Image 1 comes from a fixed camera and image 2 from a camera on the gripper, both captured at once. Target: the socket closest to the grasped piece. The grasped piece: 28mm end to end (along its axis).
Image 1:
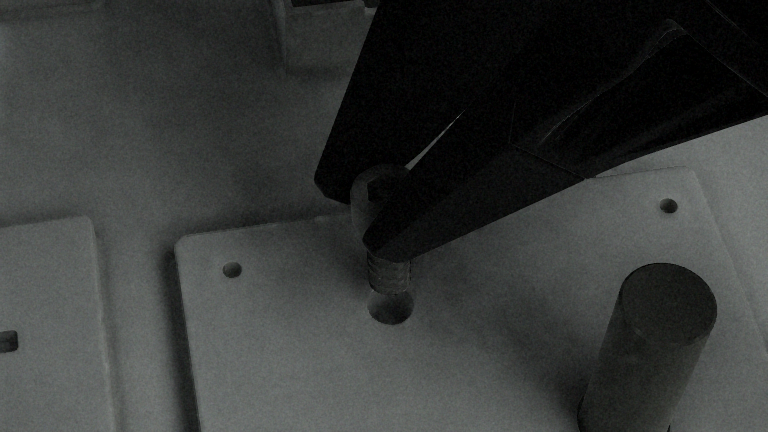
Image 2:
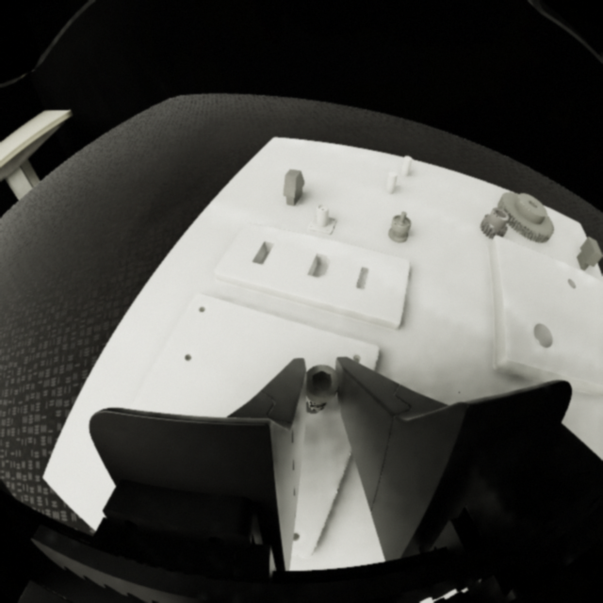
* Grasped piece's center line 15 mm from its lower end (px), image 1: x=388, y=234
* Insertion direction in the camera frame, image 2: [0.04, 0.55, 0.83]
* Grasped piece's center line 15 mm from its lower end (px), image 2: x=319, y=391

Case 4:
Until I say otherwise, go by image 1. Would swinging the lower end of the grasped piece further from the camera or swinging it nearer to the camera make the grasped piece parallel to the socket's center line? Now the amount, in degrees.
1 deg further
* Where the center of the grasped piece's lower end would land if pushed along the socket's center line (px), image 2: x=316, y=405
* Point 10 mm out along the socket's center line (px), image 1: x=392, y=276
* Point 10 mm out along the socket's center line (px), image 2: x=313, y=399
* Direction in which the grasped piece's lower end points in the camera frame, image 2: [-0.02, 0.59, 0.81]
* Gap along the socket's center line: 6.2 mm
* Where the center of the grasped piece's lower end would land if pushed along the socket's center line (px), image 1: x=388, y=296
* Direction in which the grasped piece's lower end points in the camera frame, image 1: [0.02, 0.59, 0.81]
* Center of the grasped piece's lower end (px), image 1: x=389, y=279

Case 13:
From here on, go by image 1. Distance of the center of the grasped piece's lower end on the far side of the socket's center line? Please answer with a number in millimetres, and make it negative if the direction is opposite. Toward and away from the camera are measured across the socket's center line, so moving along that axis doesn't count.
1.7

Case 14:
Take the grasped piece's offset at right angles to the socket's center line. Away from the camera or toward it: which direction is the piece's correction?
Toward the camera.
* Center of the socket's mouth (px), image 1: x=390, y=304

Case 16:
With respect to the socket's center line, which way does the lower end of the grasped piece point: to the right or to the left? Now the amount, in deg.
4 deg right

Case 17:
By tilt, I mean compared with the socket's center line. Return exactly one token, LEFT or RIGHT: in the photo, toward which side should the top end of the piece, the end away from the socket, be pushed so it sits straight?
RIGHT

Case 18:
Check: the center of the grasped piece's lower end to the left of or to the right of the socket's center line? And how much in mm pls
0.5 mm left
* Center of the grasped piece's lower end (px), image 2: x=316, y=402
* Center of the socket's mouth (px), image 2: x=313, y=404

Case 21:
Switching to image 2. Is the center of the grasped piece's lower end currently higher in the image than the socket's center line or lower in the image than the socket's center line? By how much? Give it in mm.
0.6 mm lower

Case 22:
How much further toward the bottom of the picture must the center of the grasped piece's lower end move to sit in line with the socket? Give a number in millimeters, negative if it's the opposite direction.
-0.6
